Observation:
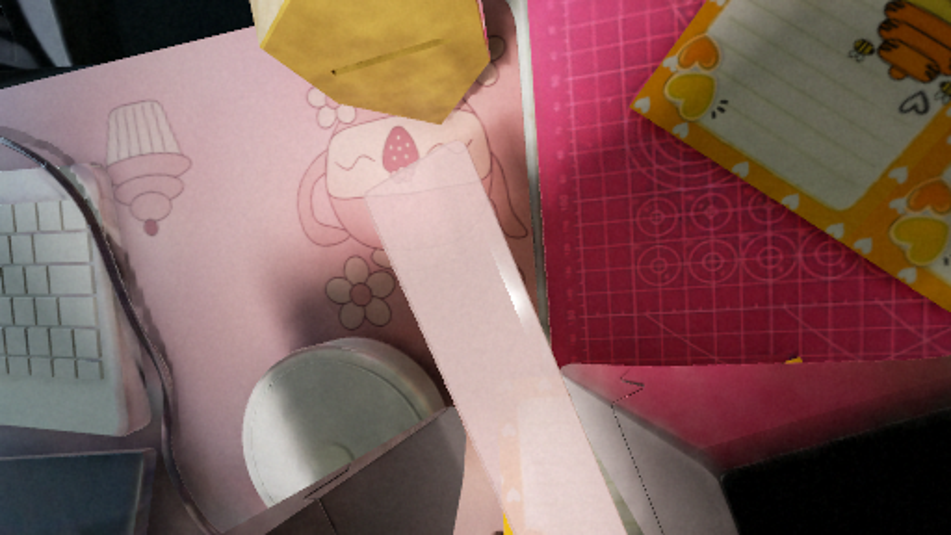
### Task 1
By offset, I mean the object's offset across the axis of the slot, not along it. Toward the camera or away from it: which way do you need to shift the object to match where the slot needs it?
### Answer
Away
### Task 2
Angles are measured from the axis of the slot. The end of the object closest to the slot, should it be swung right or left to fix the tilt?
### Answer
It should be swung right.
